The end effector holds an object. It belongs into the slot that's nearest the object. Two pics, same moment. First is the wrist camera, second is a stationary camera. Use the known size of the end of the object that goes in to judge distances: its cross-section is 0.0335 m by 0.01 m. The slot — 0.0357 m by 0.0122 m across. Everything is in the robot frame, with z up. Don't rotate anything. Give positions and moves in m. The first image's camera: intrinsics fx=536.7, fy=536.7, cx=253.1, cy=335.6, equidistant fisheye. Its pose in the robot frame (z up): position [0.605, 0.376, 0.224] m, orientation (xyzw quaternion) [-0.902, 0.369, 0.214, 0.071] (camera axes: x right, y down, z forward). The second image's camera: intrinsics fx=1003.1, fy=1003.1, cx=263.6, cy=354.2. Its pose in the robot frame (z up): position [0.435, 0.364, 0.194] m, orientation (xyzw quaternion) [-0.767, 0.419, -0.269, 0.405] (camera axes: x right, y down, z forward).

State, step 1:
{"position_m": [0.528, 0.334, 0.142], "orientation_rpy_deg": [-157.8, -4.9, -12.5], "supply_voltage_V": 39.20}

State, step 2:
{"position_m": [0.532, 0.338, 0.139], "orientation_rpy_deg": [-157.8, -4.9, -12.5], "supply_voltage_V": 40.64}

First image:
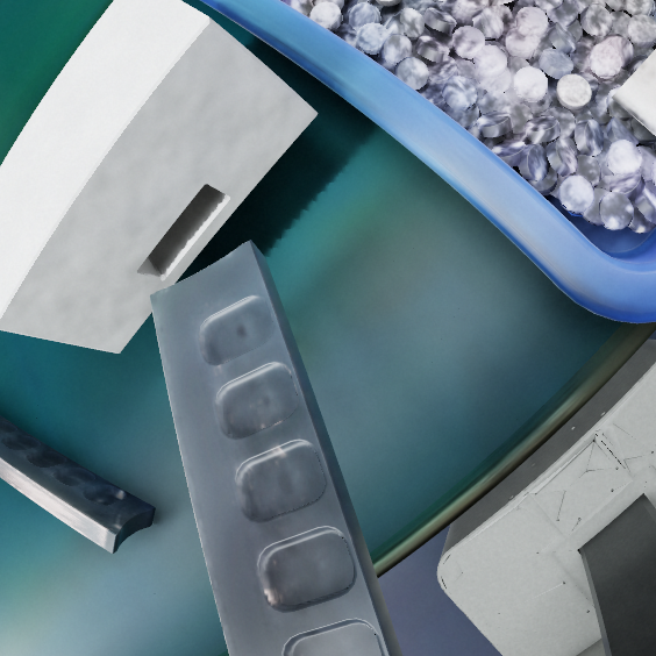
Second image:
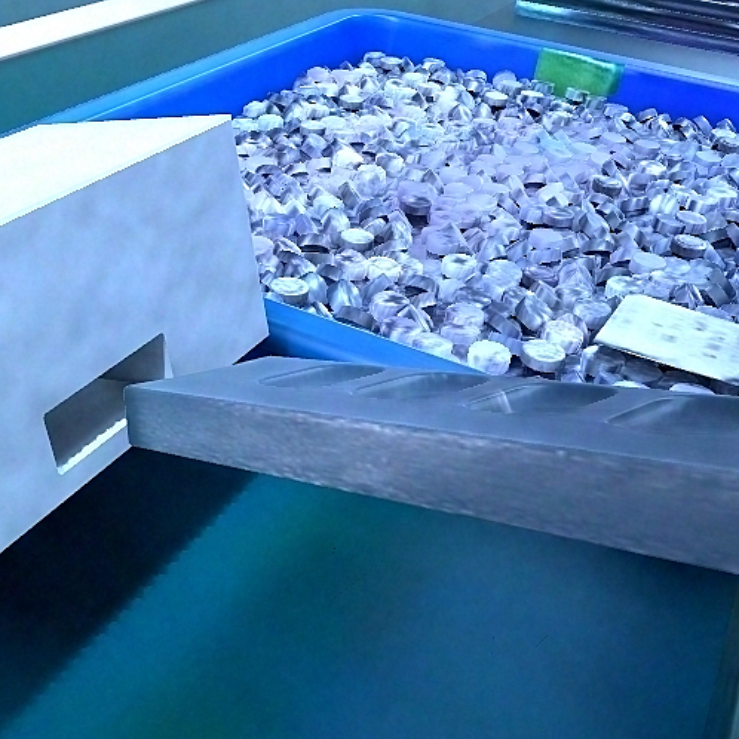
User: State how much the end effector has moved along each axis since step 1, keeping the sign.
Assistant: [0.004, 0.004, -0.003]
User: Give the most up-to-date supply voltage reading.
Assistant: 40.64 V
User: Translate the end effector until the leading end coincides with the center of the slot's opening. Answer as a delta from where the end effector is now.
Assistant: [0.000, 0.020, -0.009]
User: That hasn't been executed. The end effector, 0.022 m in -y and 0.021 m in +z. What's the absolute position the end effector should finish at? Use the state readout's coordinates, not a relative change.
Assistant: [0.532, 0.316, 0.160]
